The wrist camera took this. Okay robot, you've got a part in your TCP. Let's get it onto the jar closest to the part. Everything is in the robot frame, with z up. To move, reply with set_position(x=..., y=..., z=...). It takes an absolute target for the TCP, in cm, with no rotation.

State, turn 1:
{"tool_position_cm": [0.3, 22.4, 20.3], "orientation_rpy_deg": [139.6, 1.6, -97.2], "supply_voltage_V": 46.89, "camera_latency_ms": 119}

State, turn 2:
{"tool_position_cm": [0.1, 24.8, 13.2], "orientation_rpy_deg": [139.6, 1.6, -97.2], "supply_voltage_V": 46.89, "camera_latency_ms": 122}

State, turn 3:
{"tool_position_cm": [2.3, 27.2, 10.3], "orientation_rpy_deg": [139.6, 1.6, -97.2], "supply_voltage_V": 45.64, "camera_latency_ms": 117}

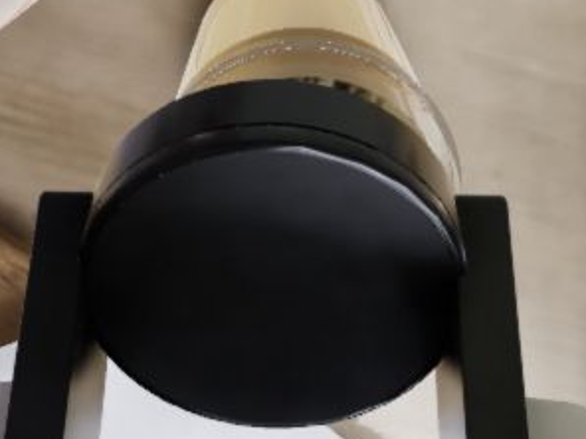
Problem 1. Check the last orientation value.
[139.6, 1.6, -97.2]
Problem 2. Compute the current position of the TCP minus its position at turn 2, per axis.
[2.2, 2.4, -2.9]
